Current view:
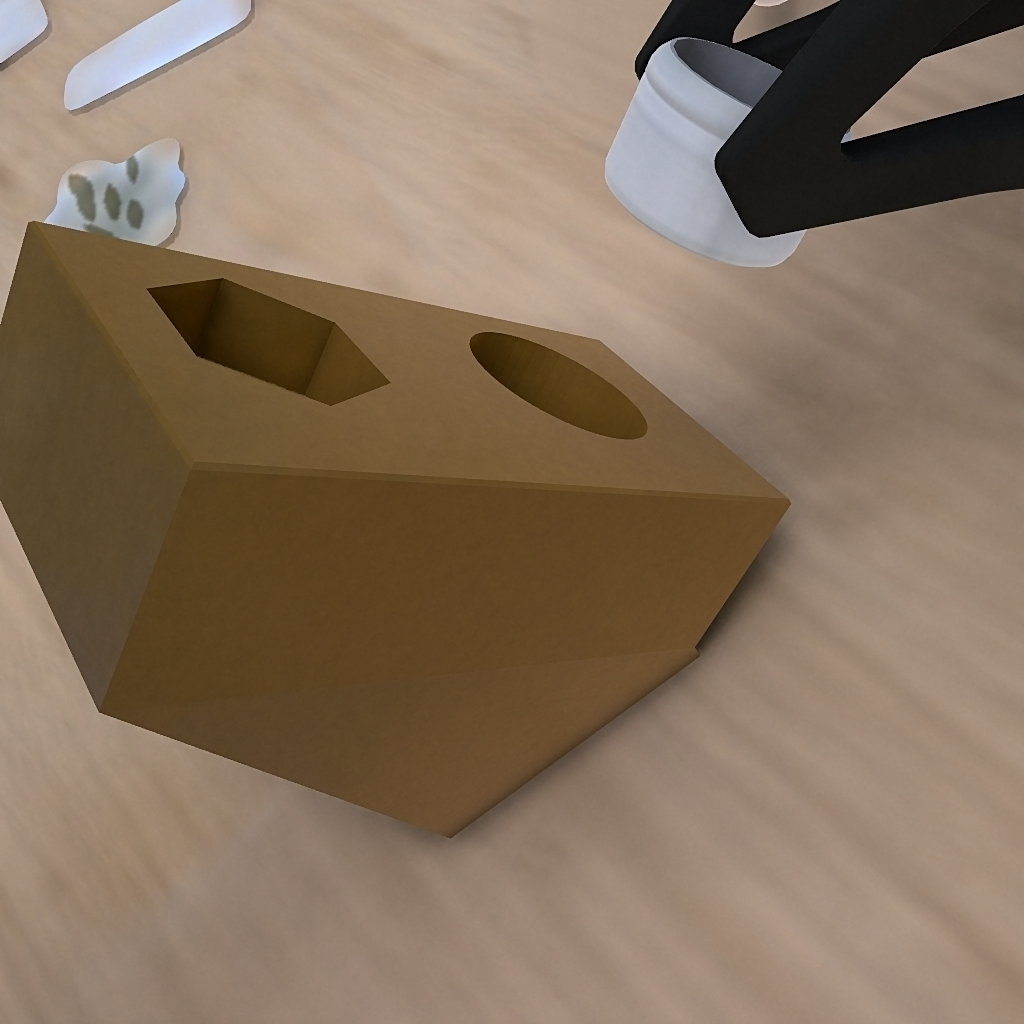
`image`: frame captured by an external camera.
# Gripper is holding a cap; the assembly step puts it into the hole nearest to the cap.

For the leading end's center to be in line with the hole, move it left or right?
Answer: Left

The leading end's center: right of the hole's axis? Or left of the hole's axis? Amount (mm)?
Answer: 6.4 mm right

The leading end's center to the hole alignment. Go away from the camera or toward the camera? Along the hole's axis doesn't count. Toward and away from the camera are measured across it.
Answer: Away

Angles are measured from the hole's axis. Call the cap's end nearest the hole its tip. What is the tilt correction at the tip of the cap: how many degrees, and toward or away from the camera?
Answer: 13° toward the camera

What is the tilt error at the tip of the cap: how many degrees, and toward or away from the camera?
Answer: 13° away from the camera

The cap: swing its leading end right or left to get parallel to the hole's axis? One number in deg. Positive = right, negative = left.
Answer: -2
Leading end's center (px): (693, 216)
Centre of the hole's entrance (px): (559, 383)
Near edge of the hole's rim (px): (543, 411)
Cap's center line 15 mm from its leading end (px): (739, 127)
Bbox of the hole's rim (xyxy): [469, 332, 647, 439]
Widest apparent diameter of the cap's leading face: 202 px
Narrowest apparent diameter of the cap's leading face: 70 px
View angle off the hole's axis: 73°
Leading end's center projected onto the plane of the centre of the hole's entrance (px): (587, 409)
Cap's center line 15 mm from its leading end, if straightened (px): (743, 125)
